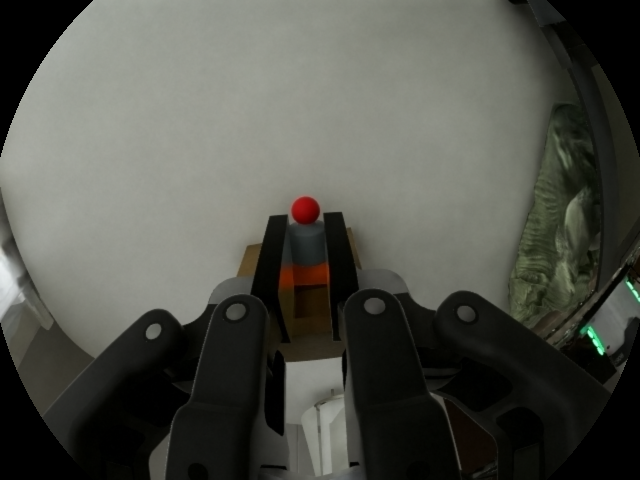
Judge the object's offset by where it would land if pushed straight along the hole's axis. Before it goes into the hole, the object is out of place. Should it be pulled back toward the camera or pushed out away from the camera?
Pulled back
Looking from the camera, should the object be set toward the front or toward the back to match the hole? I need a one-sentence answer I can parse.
It should be set toward the front.
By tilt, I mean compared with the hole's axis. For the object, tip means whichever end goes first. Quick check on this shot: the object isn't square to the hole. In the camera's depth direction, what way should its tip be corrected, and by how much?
Away from the camera, 5°
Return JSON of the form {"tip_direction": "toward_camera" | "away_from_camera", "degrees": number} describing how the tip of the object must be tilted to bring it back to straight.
{"tip_direction": "away_from_camera", "degrees": 5}
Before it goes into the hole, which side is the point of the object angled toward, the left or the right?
It's angled toward the left.
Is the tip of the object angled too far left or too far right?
Too far left
